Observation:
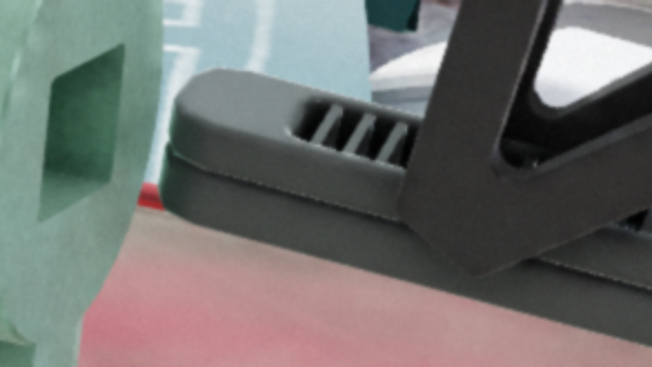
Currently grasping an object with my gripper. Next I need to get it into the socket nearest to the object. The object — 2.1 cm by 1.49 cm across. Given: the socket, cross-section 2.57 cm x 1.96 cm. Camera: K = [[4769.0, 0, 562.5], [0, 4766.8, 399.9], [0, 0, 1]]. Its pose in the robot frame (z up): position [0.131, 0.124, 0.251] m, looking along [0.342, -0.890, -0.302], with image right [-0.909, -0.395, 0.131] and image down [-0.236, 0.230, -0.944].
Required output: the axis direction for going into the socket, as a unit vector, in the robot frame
[0.99, 0.12, 0.00]
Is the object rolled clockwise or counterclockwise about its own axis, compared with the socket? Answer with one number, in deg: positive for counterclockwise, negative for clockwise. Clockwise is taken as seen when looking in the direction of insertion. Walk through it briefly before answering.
Across its leading end, its midline runs from (163, 183) to (181, 83)
Matched to the socket, that would run from (161, 185) to (183, 80)
So it's rolled about 8° counterclockwise
Answer: 8
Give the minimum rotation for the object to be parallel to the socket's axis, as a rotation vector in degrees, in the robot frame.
[-1, 6, -8]
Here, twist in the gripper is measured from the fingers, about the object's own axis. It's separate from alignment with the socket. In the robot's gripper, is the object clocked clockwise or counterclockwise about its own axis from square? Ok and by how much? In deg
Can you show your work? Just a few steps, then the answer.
Across its leading end, its midline runs from (163, 183) to (181, 83)
Square in the fingers, that would run from (162, 184) to (182, 81)
So it's rolled about 4° counterclockwise
Answer: Counterclockwise, 4 deg
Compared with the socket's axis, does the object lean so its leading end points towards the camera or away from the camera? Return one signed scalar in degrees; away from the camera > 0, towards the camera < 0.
-9
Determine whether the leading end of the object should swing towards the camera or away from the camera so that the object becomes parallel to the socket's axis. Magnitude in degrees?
Away, 9 deg
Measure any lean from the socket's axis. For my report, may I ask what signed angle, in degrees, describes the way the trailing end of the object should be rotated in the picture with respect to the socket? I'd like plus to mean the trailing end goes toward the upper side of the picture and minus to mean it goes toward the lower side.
+3°
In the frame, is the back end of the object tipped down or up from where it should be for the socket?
down
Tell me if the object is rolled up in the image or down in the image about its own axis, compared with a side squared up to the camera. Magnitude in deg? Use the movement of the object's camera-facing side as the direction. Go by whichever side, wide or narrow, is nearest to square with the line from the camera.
Down, 25 deg
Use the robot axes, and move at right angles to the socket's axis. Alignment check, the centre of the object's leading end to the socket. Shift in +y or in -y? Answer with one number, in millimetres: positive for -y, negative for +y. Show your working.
Move down in the image ≈ 2.2 mm, along [-0.03, 0.27, -0.96]
Move away from the camera ≈ -8.3 mm, along [0.11, -0.95, -0.28]
y: 2.2 × 0.27 + -8.3 × -0.95 = 8.5 mm
Answer: -8.5
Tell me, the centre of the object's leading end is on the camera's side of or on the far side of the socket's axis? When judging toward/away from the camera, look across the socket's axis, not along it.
Far side
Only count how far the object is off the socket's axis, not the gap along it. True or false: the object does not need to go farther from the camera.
True
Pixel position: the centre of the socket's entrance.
(82, 132)
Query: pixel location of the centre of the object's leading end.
(172, 133)
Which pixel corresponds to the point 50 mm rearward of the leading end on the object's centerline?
(535, 230)
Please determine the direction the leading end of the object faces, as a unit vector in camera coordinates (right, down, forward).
[-0.96, -0.26, 0.08]
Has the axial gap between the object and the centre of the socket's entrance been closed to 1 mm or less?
No
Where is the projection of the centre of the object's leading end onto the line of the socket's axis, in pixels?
(148, 145)
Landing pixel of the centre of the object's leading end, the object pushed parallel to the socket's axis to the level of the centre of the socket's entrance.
(106, 119)
